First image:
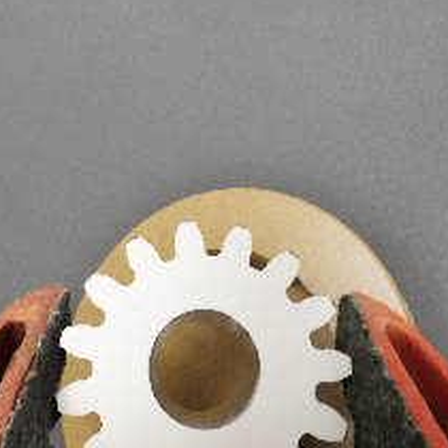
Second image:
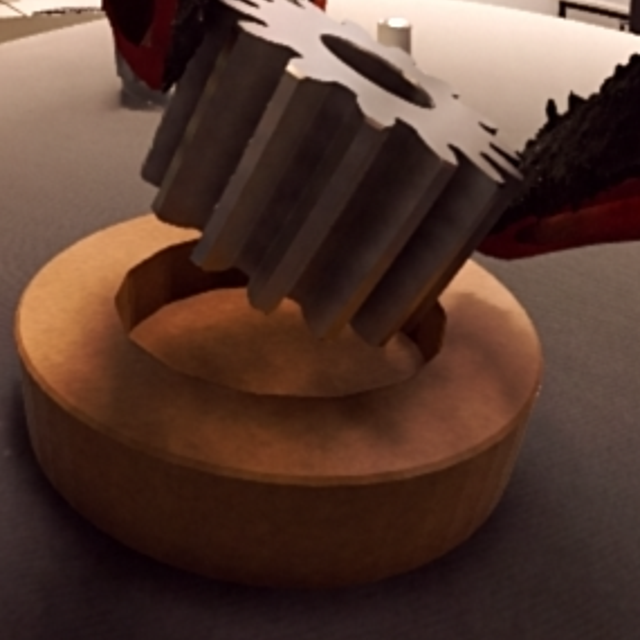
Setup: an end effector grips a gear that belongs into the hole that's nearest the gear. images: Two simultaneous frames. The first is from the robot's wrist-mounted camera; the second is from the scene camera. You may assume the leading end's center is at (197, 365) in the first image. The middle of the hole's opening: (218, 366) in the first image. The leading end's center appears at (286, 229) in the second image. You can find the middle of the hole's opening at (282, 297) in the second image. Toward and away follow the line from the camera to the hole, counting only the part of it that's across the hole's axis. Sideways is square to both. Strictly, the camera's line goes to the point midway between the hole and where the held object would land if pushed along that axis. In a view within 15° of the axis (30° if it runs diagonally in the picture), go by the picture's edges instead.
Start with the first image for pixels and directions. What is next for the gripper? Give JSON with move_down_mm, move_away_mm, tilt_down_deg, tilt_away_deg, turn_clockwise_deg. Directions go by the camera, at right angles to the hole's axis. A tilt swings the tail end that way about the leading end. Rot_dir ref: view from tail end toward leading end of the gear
{"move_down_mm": -0.7, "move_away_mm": 0.3, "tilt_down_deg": 0, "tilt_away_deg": 26, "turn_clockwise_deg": 0}
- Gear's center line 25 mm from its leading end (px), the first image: (204, 367)
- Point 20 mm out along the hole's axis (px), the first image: (174, 354)
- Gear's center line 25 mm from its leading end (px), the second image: (377, 70)
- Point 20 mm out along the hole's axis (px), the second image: (288, 159)
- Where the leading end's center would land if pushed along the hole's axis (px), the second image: (282, 299)
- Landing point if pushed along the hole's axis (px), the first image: (218, 370)
